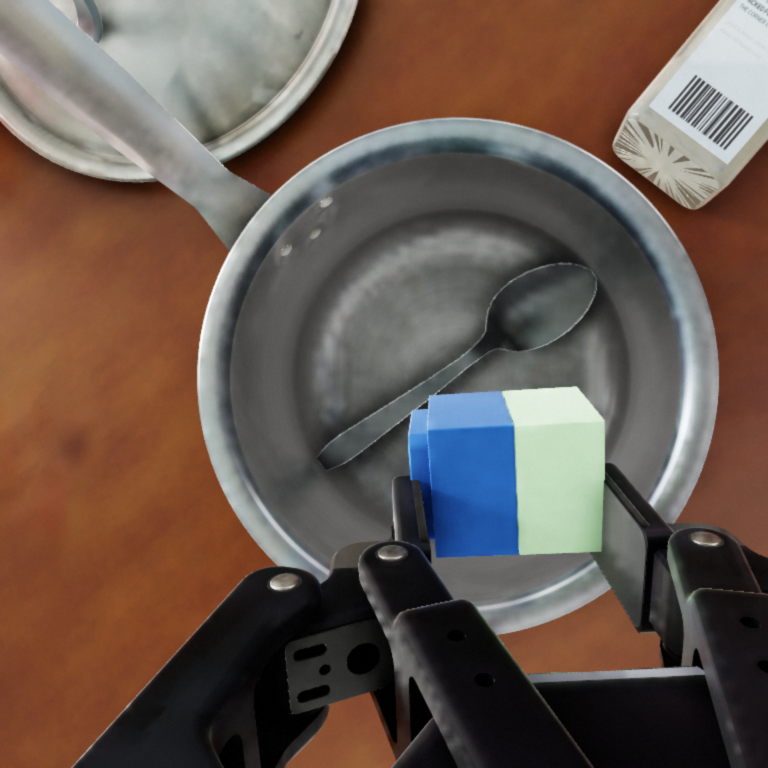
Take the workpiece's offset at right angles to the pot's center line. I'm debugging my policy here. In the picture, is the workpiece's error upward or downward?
Downward
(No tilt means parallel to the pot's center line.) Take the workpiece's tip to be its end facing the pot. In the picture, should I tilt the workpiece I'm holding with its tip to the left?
No
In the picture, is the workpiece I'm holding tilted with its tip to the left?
Yes
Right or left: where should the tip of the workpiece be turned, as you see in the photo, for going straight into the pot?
right
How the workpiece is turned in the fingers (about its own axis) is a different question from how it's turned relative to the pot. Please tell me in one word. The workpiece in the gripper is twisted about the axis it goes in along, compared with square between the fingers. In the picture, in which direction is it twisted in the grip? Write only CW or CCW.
CCW
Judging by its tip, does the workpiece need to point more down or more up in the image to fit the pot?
down
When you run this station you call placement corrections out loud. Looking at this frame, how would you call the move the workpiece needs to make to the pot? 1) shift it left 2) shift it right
1
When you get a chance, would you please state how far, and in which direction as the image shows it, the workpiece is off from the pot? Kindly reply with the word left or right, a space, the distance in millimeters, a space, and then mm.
right 18.2 mm
